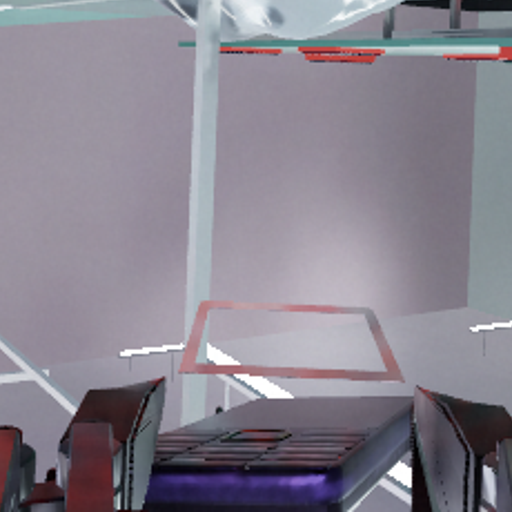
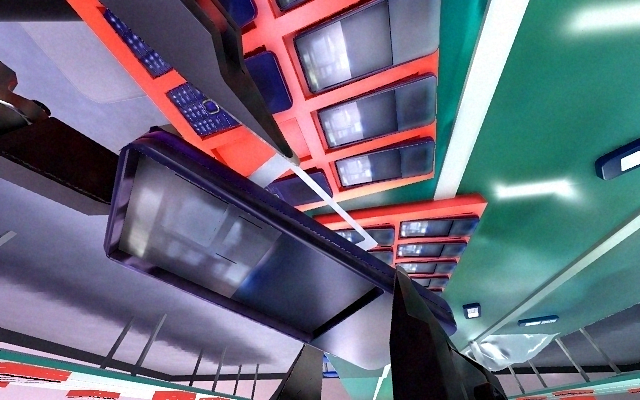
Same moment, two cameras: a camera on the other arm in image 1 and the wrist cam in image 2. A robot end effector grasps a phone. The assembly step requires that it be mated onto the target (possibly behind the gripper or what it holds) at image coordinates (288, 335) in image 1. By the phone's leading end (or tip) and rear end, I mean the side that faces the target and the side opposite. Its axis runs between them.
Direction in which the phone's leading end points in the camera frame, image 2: [0.06, -0.50, 0.87]
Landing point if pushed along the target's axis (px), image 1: (287, 335)
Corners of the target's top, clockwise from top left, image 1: (199, 299), (373, 306), (407, 383), (176, 374)
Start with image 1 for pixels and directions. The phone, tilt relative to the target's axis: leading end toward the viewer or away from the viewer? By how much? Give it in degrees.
Away, 12 degrees
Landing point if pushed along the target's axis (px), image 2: (300, 229)
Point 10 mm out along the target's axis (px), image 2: (298, 246)
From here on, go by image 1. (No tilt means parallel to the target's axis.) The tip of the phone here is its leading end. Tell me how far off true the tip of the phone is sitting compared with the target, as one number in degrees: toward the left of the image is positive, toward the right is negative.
5°
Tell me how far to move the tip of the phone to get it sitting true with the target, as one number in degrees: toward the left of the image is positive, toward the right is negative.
-5°
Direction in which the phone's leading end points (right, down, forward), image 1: [-0.04, -0.98, 0.21]
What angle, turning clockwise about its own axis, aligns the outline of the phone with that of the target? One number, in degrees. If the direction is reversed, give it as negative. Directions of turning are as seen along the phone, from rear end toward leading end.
16
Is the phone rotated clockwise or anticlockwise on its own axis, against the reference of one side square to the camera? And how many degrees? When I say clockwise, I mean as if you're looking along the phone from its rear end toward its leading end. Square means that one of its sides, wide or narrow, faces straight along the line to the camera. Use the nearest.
Anticlockwise, 15 degrees
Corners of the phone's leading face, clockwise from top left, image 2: (155, 118), (451, 301), (368, 346), (126, 234)
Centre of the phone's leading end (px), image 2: (296, 269)
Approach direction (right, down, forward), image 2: [-0.01, -0.67, 0.74]
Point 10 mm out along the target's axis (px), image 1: (287, 375)
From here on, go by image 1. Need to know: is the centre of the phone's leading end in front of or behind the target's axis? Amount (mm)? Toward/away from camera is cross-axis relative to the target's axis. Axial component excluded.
0.0 mm
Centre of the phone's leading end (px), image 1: (284, 420)
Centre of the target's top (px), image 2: (300, 229)
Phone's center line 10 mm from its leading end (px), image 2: (292, 290)
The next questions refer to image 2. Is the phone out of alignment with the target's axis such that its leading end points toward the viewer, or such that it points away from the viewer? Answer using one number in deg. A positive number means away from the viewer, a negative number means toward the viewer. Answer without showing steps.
12
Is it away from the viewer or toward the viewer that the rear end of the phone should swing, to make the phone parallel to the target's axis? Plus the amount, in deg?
Away, 12 degrees
